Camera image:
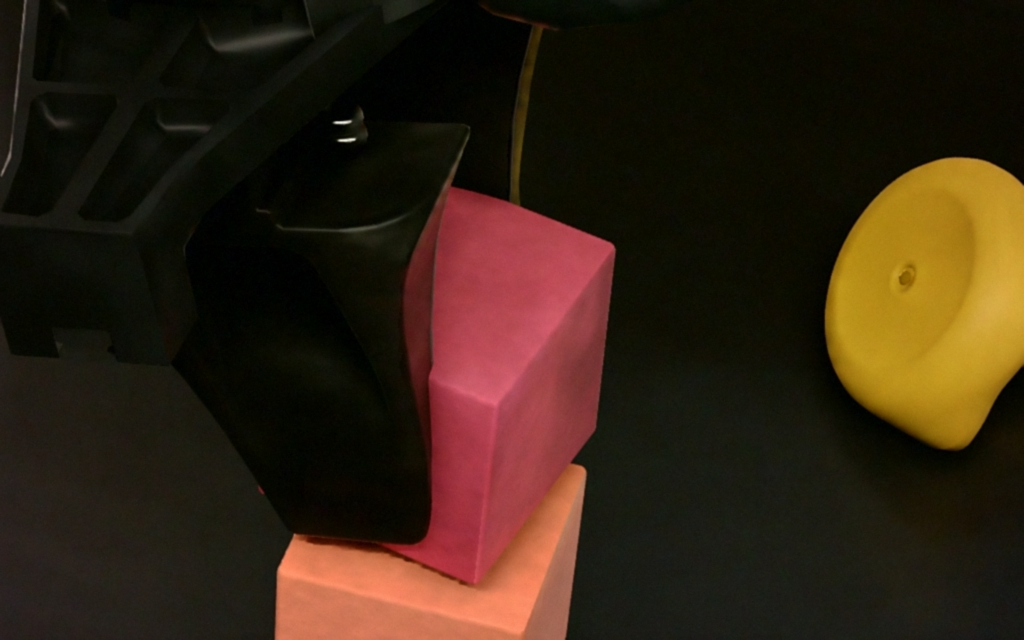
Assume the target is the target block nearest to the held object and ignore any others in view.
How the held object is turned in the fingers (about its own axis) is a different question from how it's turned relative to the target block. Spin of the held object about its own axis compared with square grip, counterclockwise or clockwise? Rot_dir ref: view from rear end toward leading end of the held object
Clockwise
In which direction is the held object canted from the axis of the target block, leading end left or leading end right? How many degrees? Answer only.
Right, 1°
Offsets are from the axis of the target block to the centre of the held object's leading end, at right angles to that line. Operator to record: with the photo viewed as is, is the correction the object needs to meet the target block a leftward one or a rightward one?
Rightward
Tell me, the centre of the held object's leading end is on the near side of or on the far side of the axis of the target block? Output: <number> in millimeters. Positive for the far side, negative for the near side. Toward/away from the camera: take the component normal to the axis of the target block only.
8.2
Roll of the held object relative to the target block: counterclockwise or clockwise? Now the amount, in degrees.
Clockwise, 13°
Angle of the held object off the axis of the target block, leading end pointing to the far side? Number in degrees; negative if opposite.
0
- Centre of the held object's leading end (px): (429, 461)
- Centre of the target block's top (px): (435, 516)
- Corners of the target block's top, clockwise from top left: (351, 405), (590, 463), (525, 635), (274, 571)
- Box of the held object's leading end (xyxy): [255, 343, 598, 589]
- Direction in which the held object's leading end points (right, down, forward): [-0.06, 0.74, 0.67]
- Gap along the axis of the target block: 2.5 mm
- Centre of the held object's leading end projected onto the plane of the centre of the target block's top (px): (428, 474)
